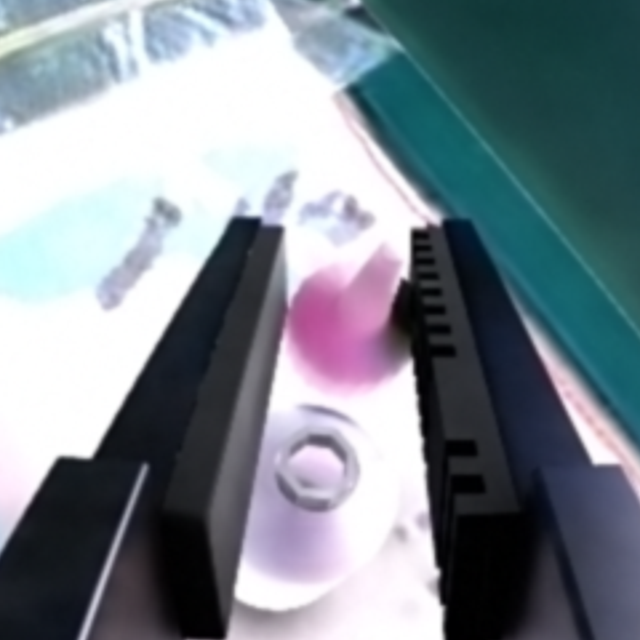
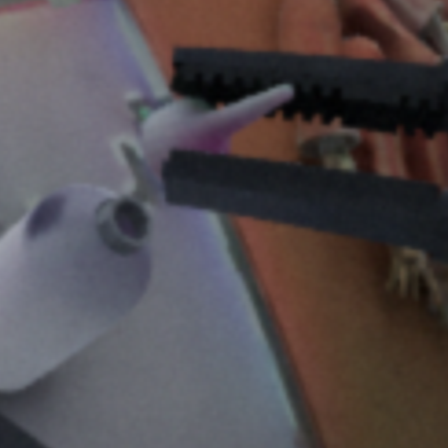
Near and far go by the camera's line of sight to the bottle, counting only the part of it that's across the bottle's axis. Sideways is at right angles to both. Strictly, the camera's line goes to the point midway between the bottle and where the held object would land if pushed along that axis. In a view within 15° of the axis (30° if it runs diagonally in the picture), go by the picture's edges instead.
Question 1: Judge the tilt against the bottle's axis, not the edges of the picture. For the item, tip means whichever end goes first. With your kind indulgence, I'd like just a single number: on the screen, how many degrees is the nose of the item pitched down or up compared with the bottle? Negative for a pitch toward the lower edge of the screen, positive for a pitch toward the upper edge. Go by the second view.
+8°

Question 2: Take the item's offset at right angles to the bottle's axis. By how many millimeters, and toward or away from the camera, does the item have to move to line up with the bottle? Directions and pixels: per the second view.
4 mm away from the camera.

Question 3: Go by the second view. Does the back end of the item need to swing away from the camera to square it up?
No

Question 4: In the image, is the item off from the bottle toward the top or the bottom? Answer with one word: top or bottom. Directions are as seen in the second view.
top

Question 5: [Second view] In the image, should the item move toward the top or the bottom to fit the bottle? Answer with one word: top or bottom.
bottom
